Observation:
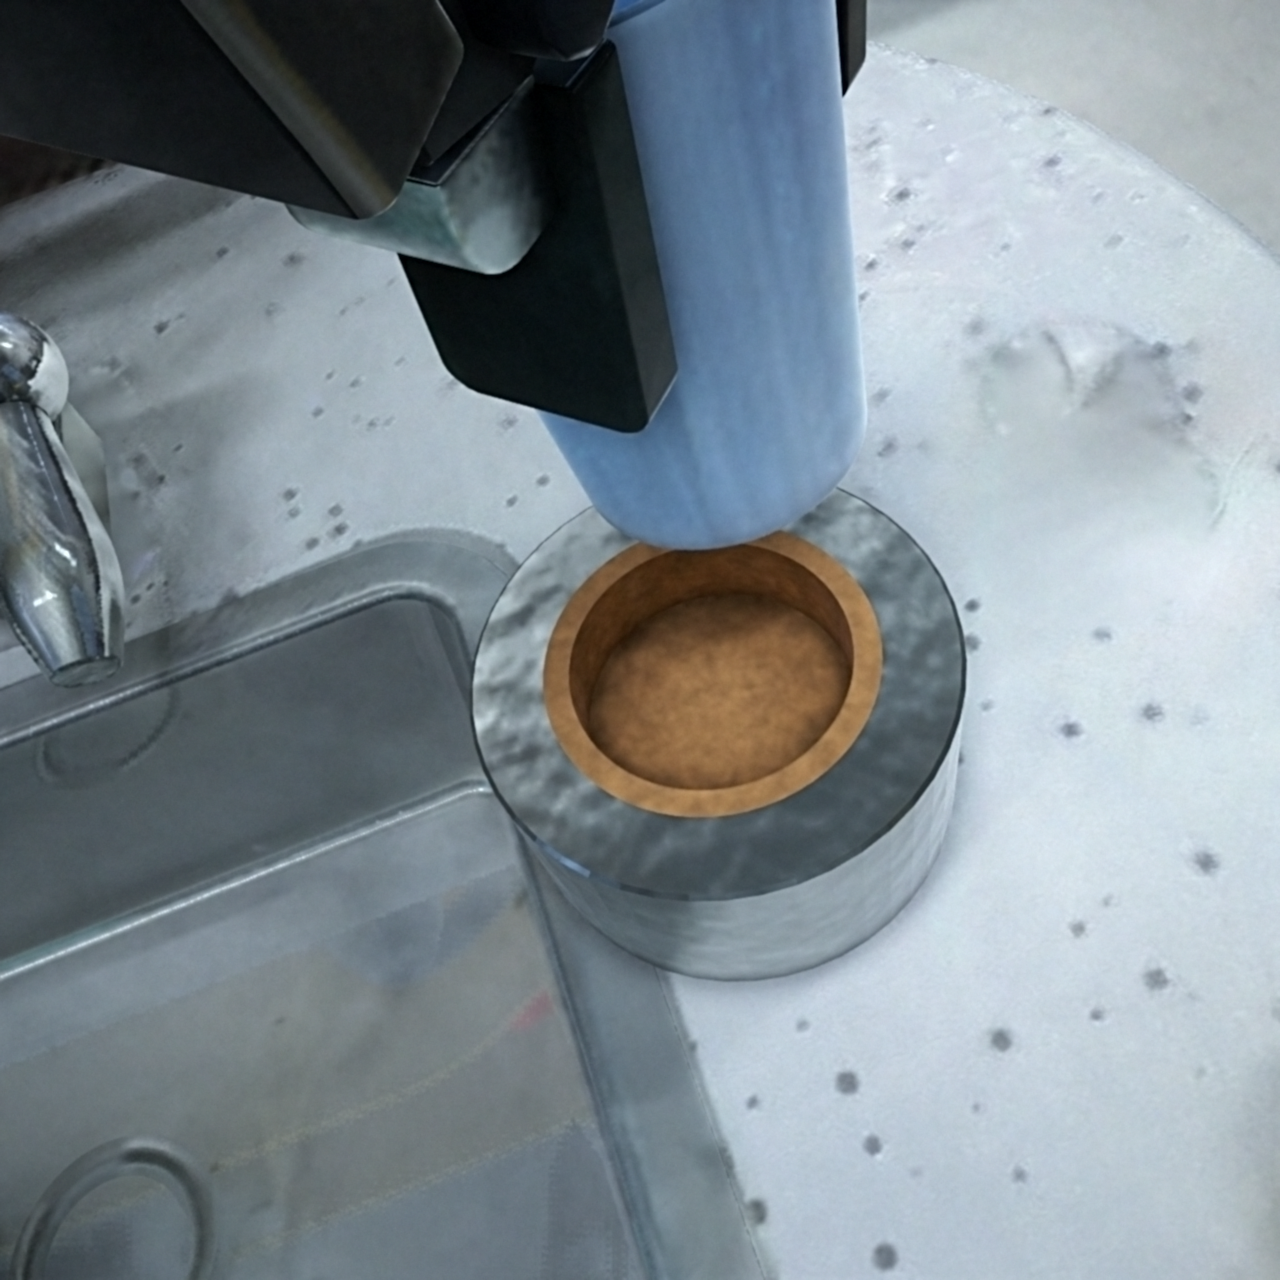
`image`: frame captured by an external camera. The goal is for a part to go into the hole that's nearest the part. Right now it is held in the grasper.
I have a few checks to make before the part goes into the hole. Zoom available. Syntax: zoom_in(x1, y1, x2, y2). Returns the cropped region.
zoom_in(370, 120, 1160, 910)
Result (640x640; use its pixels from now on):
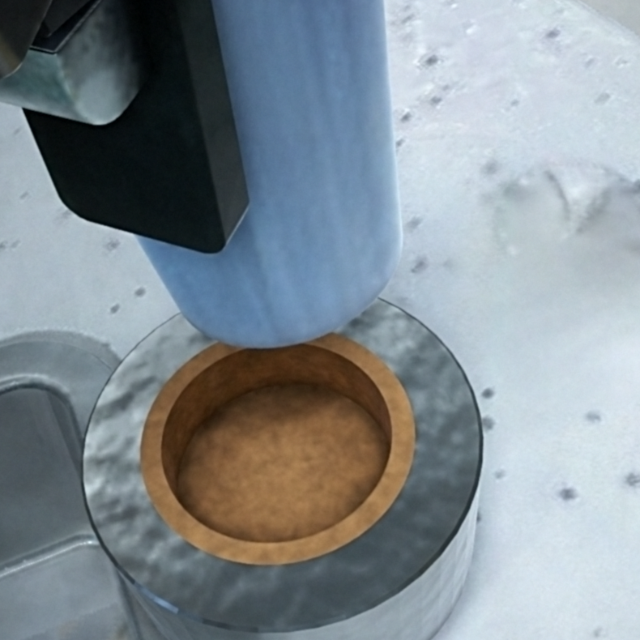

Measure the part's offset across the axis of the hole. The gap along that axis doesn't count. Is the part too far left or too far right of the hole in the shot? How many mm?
Right, 8.0 mm

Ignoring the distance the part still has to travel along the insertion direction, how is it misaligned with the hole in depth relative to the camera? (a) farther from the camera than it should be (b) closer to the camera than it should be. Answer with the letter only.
a

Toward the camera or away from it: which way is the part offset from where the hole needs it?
Away

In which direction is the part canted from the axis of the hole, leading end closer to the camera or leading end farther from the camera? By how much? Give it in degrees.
closer, 5 degrees
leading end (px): (285, 260)
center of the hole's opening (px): (274, 436)
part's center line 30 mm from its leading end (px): (235, 108)
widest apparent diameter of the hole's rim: 233 px
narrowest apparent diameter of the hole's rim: 197 px
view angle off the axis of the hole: 32 degrees
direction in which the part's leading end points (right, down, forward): [0.29, 0.57, 0.77]
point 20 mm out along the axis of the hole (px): (257, 371)
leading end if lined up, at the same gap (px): (252, 352)
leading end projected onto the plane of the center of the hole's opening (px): (302, 351)
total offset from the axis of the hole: 18.5 mm
